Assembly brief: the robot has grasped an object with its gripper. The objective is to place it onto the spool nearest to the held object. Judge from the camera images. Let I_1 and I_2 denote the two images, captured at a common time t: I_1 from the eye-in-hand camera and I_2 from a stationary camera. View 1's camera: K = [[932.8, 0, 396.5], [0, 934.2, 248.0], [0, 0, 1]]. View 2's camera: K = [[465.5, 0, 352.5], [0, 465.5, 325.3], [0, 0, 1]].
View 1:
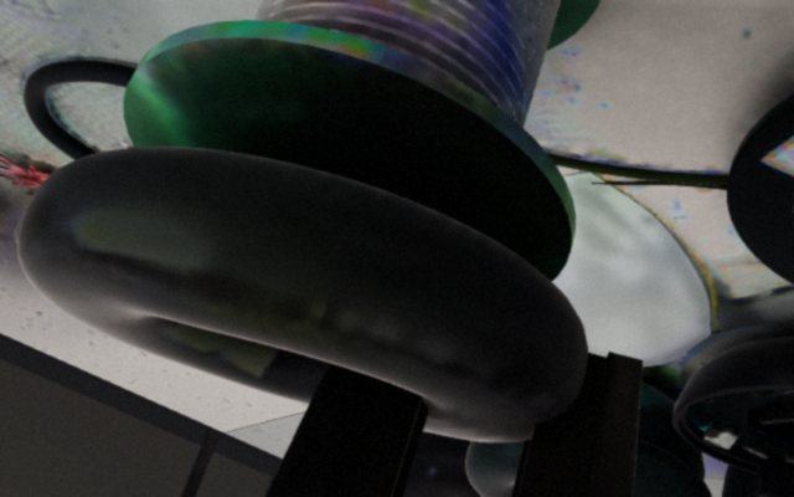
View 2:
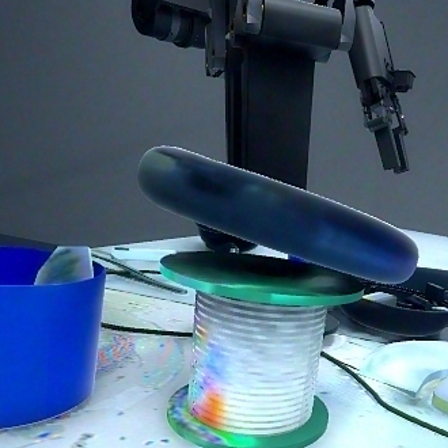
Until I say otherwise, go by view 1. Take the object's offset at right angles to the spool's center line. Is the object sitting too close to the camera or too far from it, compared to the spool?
Too far
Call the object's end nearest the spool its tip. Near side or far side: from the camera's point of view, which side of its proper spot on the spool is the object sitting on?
Far side
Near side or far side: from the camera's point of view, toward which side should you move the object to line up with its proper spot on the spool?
Near side
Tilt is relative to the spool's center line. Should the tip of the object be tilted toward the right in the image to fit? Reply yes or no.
yes
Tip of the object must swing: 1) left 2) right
2
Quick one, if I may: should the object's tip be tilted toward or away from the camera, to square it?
Away
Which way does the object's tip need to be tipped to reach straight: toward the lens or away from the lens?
Away from the lens, by 11°.
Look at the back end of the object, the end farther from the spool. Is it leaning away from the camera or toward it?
Away
